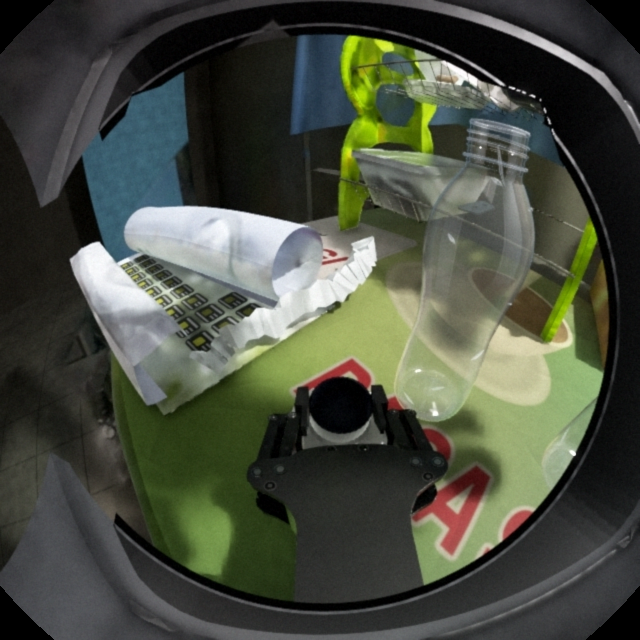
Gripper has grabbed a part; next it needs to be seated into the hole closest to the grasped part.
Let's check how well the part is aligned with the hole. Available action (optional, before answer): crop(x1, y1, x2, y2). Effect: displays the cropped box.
crop(280, 350, 410, 480)
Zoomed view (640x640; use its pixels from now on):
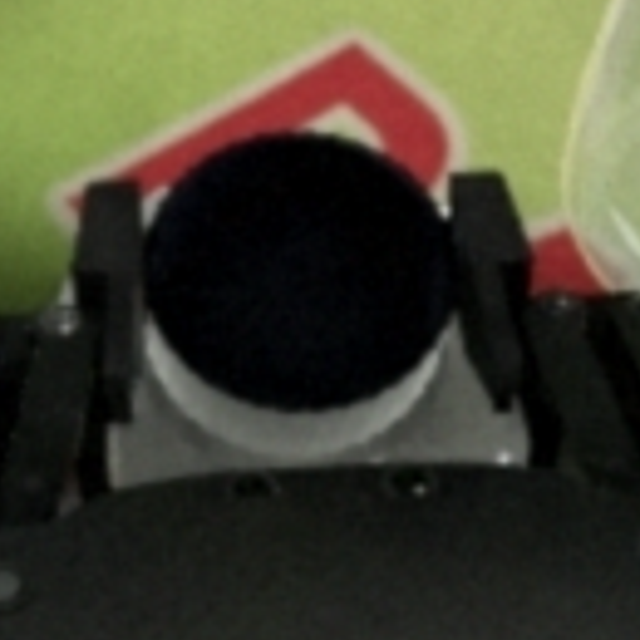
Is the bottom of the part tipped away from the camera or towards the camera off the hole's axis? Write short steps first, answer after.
If it were straight, the part would be seen about 33° from end-on
It's seen about 24° from end-on
Its top leans 33 - 24 = 9° towards the camera, so its bottom points away from the camera
Answer: away
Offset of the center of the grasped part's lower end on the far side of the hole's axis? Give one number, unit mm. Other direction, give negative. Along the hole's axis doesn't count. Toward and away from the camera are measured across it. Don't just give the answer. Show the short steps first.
Bottom at x=293, y=323, hole at x=292, y=340
Gap along the axis ≈ 5.9 mm
Pushed straight in, it lands at x=291, y=345
Its miss has a component of 5.0 px towards the camera
Scale that way ≈ 5.94 px/mm
Offset = 5.0 / 5.94 = 0.8 mm
Answer: -0.8
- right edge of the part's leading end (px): x=436, y=334
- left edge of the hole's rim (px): x=137, y=325
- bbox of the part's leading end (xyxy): [148, 198, 436, 458]
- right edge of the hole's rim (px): x=448, y=351
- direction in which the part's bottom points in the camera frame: [0.01, 0.68, 0.74]
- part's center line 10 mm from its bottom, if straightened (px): x=296, y=281
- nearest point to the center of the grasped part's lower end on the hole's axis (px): x=294, y=318
